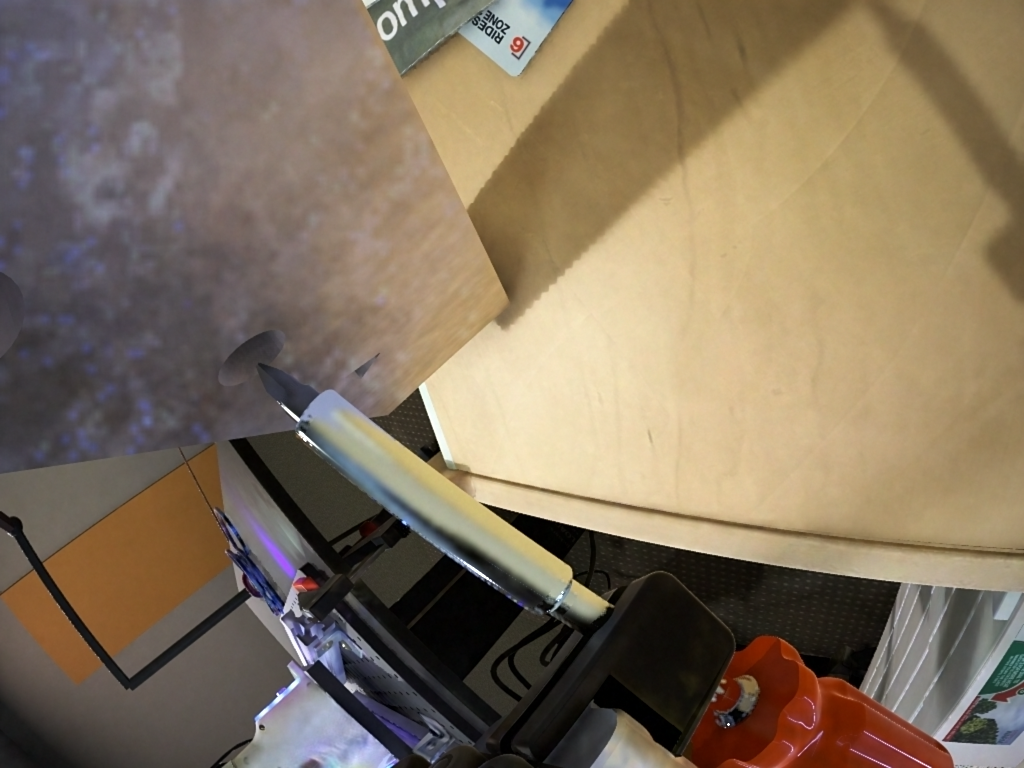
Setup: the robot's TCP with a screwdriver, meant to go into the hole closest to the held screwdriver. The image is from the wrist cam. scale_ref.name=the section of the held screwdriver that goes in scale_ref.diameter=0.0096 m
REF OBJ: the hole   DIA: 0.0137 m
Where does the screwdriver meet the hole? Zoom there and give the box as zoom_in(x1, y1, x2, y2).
zoom_in(130, 240, 430, 540)
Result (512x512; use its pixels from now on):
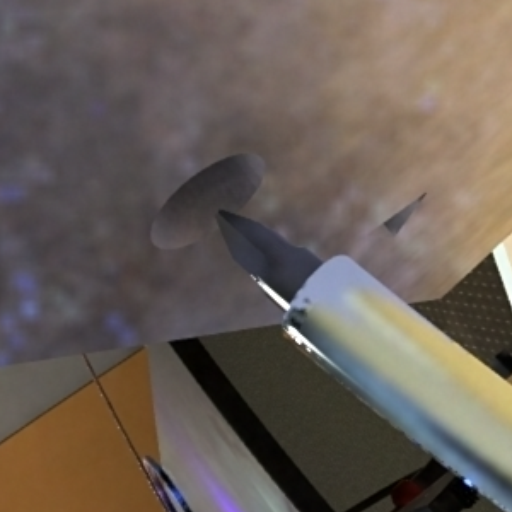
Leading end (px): (218, 212)
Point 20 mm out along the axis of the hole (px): (328, 364)
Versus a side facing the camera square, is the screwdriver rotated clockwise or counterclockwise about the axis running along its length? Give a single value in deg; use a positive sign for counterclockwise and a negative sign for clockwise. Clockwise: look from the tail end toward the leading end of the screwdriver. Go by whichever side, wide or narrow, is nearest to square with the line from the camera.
8
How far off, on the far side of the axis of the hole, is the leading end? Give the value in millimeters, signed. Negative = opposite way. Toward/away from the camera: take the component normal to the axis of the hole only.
-0.3
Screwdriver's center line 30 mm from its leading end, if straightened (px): (411, 461)
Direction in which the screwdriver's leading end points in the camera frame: [-0.80, -0.60, 0.00]
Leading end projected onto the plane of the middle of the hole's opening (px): (209, 200)
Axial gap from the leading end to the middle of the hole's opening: 1.6 mm
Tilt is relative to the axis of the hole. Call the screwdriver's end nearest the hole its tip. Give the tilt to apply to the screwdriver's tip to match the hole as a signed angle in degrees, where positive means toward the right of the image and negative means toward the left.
+12°
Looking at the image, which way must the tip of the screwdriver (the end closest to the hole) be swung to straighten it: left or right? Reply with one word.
right
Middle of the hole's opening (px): (208, 202)
